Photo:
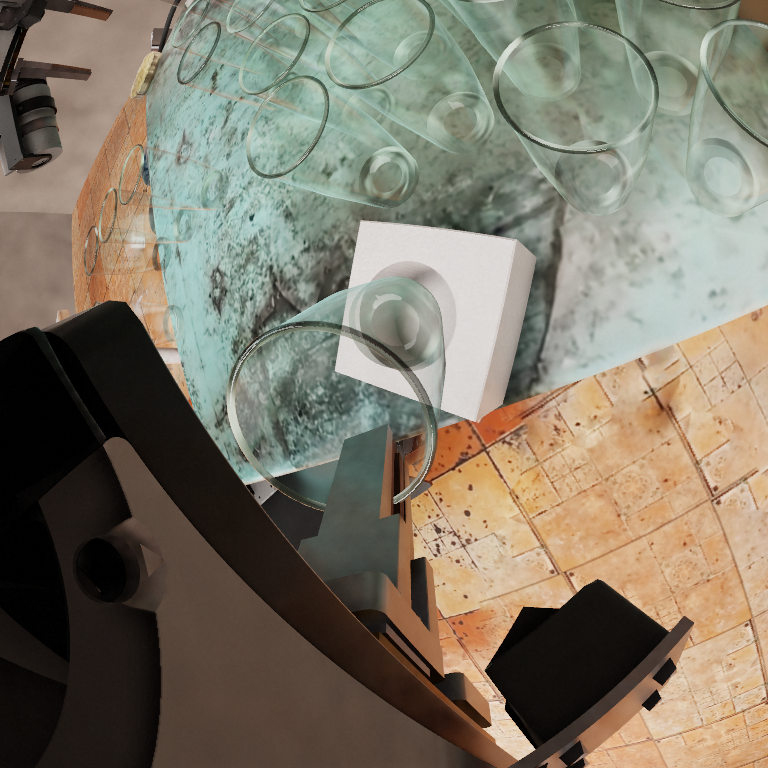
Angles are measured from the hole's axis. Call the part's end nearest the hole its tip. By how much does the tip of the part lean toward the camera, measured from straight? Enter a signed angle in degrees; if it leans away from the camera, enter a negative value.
-20°
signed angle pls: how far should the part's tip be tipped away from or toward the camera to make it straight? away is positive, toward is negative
-20°
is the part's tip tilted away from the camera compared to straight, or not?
yes
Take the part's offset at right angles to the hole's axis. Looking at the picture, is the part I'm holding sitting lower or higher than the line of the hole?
lower
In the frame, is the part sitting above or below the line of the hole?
Below
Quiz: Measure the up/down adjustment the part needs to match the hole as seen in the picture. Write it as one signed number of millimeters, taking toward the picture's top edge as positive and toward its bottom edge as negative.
+2.2 mm
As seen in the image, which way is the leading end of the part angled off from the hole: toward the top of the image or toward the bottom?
top
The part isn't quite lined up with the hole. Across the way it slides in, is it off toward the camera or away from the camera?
toward
